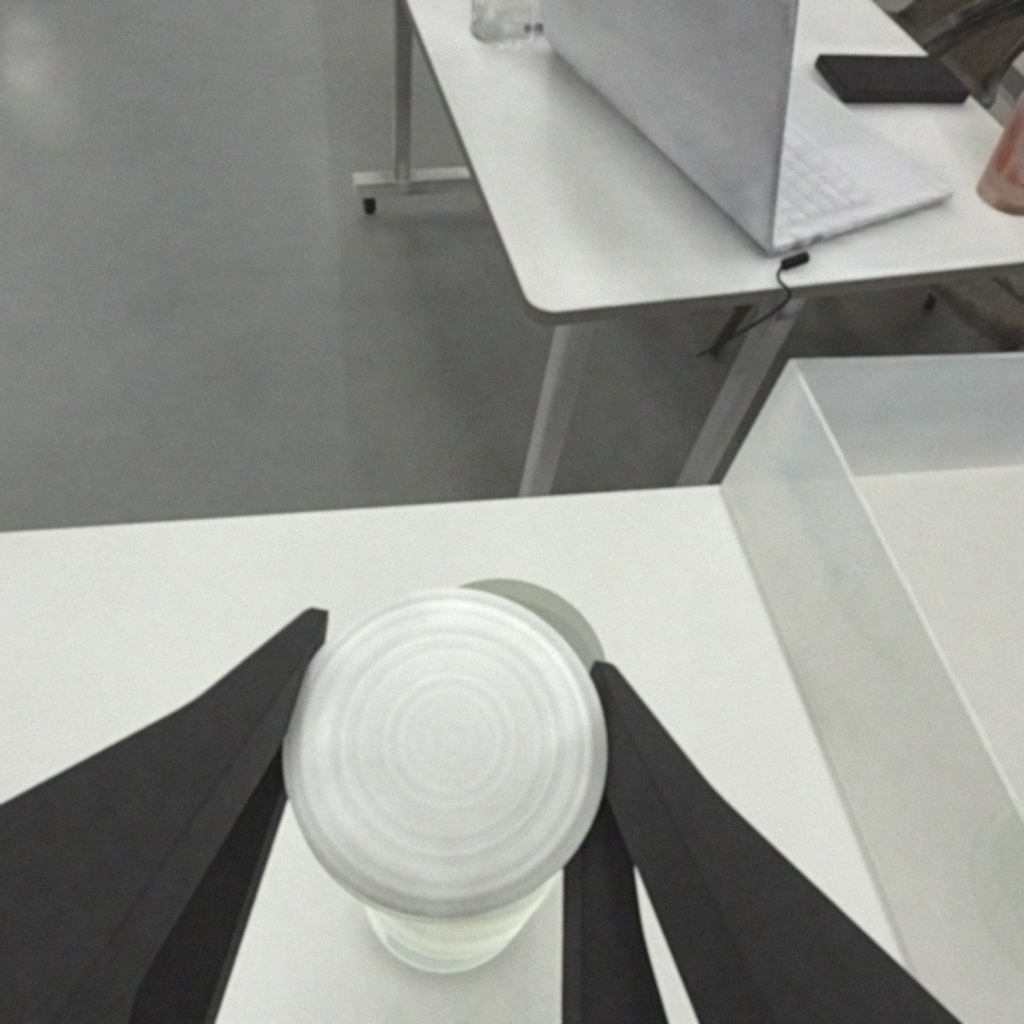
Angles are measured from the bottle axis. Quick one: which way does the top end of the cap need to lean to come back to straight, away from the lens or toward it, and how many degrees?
Away from the lens, 8°
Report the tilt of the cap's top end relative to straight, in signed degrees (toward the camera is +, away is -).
+8°
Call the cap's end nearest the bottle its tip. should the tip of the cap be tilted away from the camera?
no
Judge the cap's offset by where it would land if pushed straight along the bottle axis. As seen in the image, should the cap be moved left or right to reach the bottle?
Right
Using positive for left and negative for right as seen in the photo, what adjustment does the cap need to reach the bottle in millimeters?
-6.2 mm
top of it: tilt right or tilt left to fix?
left
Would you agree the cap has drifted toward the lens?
Yes
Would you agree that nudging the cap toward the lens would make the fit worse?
Yes
